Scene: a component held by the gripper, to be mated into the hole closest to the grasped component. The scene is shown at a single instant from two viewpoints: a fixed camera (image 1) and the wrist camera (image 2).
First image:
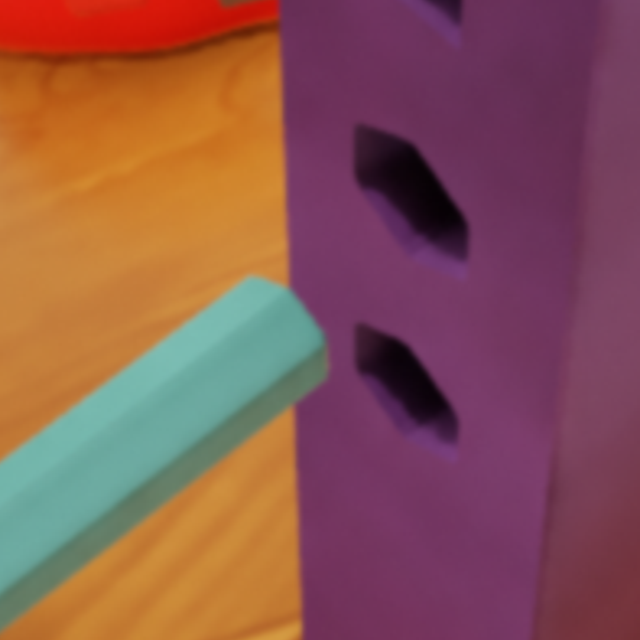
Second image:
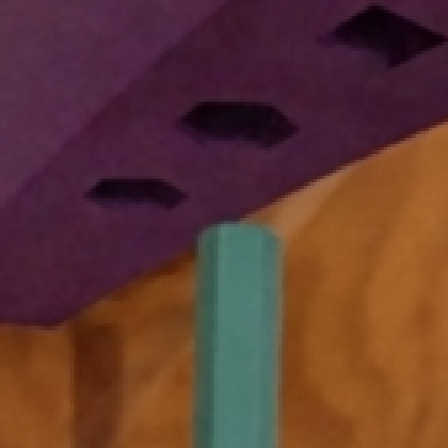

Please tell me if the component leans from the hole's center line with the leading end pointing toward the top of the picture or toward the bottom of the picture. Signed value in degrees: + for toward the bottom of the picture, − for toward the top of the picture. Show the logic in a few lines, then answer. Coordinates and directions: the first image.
Leading end at (293, 323)
20 mm back along its center line: (69, 494)
If it were straight, that would be at (63, 485)
The difference has a component of 10.2 px toward the bottom of the picture
At about 15.18 px/mm, that's 10.2 / 15.18 = 0.7 mm
Its tail end leans asin(0.7 / 20) = 2° that way, so its leading end points toward the top of the picture
Answer: -2
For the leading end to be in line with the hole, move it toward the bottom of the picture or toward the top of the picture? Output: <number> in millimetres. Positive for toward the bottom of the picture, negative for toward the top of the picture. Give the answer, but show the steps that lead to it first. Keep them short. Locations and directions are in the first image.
Leading end at (293, 323), hole at (410, 202)
Gap along the axis ≈ 12.5 mm
Pushed straight in, it lands at (427, 229)
Its miss has a component of 31.7 px toward the bottom of the picture
Scale that way ≈ 14.19 px/mm
Offset = 31.7 / 14.19 = 2.2 mm
Answer: -2.2
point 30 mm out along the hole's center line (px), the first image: (75, 436)
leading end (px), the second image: (240, 233)
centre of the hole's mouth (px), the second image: (236, 126)
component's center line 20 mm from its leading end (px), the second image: (235, 408)
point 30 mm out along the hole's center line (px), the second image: (226, 380)
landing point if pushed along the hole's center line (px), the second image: (243, 135)
